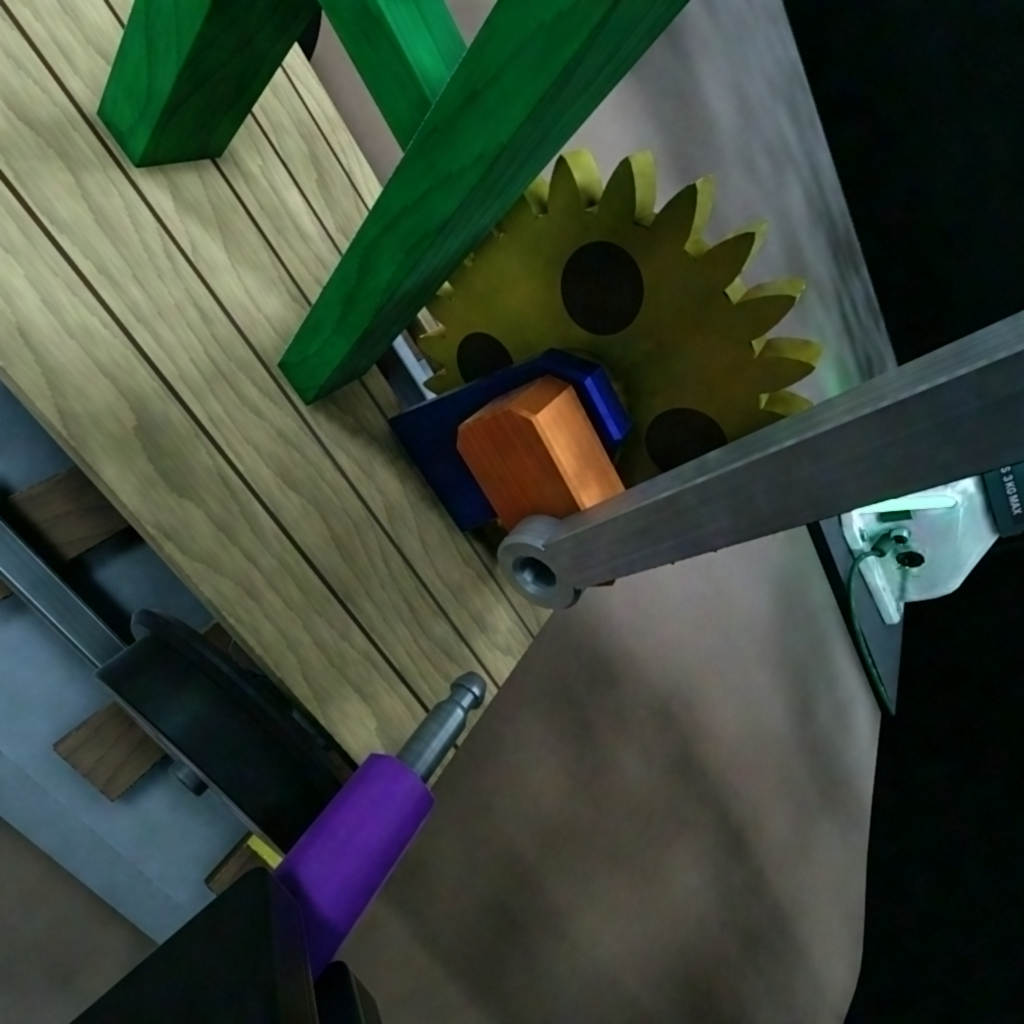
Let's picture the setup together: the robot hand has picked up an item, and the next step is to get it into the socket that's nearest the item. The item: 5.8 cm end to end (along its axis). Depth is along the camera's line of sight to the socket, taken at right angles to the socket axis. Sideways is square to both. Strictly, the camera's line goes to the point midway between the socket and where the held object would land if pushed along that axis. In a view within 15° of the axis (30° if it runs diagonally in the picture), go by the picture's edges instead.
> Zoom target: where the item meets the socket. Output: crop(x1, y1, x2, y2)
crop(320, 530, 670, 880)
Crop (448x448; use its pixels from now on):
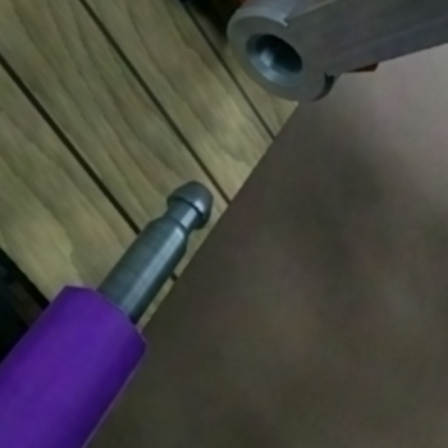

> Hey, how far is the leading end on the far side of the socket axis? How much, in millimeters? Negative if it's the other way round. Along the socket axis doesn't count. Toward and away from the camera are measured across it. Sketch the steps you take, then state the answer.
Leading end at x=200, y=192, socket at x=275, y=59
Gap along the axis ≈ 11.0 mm
Pushed straight in, it lands at x=245, y=132
Its miss has a component of 75.6 px to the far side
Scale that way ≈ 4.04 px/mm
Offset = 75.6 / 4.04 = 18.7 mm
Answer: 18.7

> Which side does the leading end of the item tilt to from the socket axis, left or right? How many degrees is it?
0 deg

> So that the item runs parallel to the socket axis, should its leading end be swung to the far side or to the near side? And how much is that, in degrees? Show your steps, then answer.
If it were straight, the item would be seen about 67° from end-on
It's seen about 59° from end-on
Its tail end leans 67 - 59 = 8° to the near side, so its leading end points to the far side
Answer: near side, 8 deg
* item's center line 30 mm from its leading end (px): x=38, y=410
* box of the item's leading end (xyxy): [184, 176, 217, 207]
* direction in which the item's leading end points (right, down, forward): [0.49, -0.49, 0.73]
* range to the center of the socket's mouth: 8.1 cm
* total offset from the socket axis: 18.9 mm
